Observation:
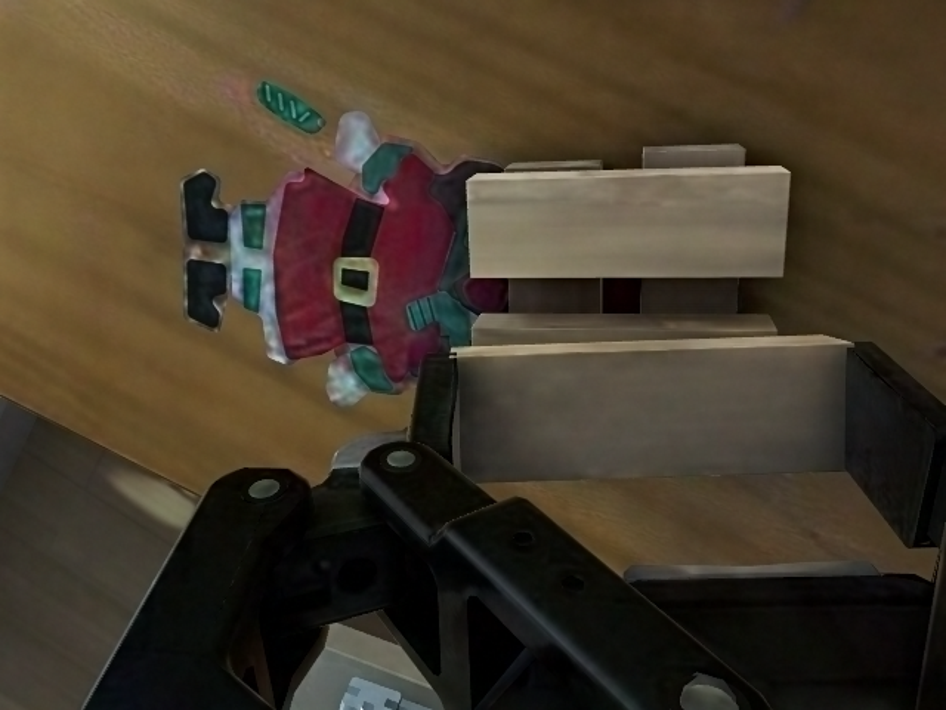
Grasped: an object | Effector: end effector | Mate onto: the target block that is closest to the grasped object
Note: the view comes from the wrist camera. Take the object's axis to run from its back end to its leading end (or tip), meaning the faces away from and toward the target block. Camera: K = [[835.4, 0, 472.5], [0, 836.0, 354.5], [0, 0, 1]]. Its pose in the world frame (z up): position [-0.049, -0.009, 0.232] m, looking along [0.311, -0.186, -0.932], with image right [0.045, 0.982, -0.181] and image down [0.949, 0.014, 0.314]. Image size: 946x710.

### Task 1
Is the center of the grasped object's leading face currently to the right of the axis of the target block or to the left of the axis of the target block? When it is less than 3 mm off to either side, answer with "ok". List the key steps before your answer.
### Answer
Leading end at [637, 400], target block at [619, 375]
Gap along the axis ≈ 40.1 mm
Pushed straight on, it lands at [636, 341]
Its miss has a component of 17.0 px to the right
Scale that way ≈ 4.05 px/mm
Offset = 17.0 / 4.05 = 4.2 mm
=> right
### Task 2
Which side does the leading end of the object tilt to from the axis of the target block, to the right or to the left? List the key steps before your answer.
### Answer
Leading end at [637, 400]
10 mm back along its center line: [647, 409]
If it were straight, that would be at [637, 419]
The difference has a component of 9.4 px to the right
At about 5.29 px/mm, that's 9.4 / 5.29 = 1.8 mm
Its back end leans asin(1.8 / 10) = 10° that way, so its leading end points to the left
=> left
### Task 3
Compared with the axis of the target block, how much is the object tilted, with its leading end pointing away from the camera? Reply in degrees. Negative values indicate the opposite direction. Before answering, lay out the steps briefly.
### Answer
Leading end at [637, 400]
10 mm back along its center line: [647, 409]
If it were straight, that would be at [637, 419]
The difference has a component of 9.0 px nearer to the camera
At about 4.81 px/mm, that's 9.0 / 4.81 = 1.9 mm
Its back end leans asin(1.9 / 10) = 11° that way, so its leading end points further from the camera
=> 11
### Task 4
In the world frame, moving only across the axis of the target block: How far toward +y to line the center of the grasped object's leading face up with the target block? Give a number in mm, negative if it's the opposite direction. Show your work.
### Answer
Move to the right ≈ -4.2 mm, along [0.01, 1.00, 0.00]
Move further from the camera ≈ 9.1 mm, along [1.00, -0.01, 0.00]
y: -4.2 × 1.0 + 9.1 × -0.01 = -4.3 mm
=> -4.3
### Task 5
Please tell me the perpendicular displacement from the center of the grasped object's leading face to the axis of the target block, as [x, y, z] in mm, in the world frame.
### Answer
[9.0, -4.3, 0.0]
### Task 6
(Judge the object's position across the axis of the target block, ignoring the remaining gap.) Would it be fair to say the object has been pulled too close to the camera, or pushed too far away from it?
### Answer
pulled
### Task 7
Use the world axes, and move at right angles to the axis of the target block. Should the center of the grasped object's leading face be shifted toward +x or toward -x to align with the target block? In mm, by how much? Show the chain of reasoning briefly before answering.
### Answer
Move to the right ≈ -4.2 mm, along [0.01, 1.00, 0.00]
Move further from the camera ≈ 9.1 mm, along [1.00, -0.01, 0.00]
x: -4.2 × 0.01 + 9.1 × 1.0 = 9.1 mm
=> +x, 9.1 mm
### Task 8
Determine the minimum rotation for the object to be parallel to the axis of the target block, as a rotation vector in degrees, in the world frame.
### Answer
[10, 11, 0]
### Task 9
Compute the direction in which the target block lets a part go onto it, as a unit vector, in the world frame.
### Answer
[0.00, 0.00, -1.00]
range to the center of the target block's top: 21.5 cm
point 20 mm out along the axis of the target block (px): [617, 404]
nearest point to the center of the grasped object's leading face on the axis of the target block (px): [615, 440]
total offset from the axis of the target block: 10.0 mm
